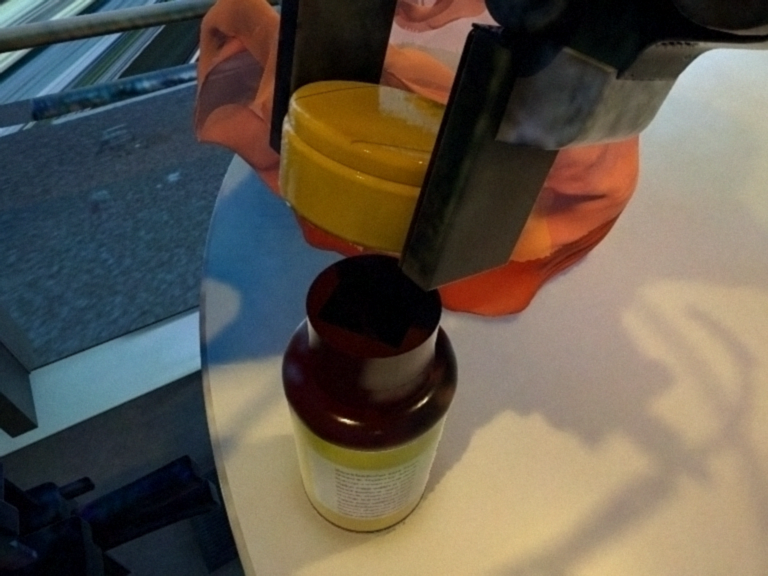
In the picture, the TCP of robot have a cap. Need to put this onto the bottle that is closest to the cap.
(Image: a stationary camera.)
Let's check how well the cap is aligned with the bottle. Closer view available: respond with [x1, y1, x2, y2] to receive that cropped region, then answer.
[130, 50, 540, 460]
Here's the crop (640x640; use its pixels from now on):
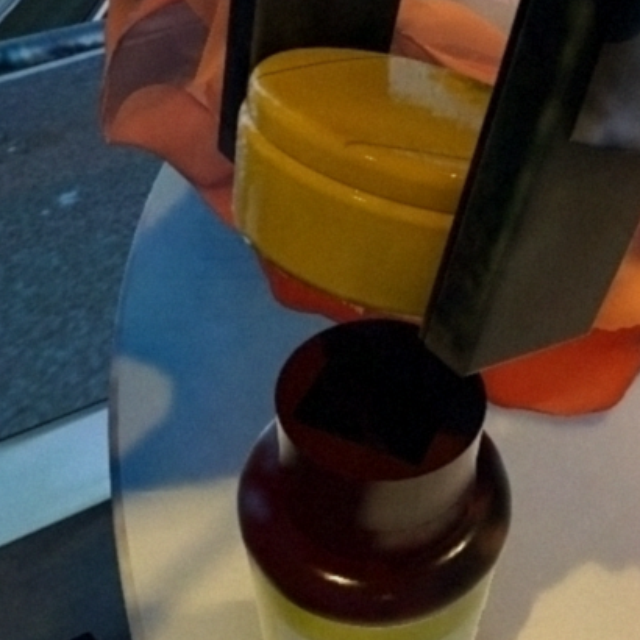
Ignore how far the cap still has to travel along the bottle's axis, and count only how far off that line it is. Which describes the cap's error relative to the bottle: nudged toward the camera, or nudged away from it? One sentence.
It's nudged away from the camera.
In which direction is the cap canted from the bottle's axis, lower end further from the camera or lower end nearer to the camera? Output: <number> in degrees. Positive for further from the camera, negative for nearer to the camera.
-12.2
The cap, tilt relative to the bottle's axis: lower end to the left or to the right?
Left
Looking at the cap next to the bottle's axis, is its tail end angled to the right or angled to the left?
Right
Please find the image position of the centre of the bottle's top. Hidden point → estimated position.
(382, 392)
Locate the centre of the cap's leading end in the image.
(392, 230)
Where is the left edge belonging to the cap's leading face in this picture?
(234, 194)
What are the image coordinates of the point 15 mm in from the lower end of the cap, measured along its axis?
(423, 114)
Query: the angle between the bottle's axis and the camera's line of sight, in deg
40.4 degrees
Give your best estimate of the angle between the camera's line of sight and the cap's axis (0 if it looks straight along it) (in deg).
65.0 degrees
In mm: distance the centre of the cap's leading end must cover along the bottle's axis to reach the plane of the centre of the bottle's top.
30.7 mm
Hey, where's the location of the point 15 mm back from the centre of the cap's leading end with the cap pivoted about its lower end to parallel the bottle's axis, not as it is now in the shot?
(399, 122)
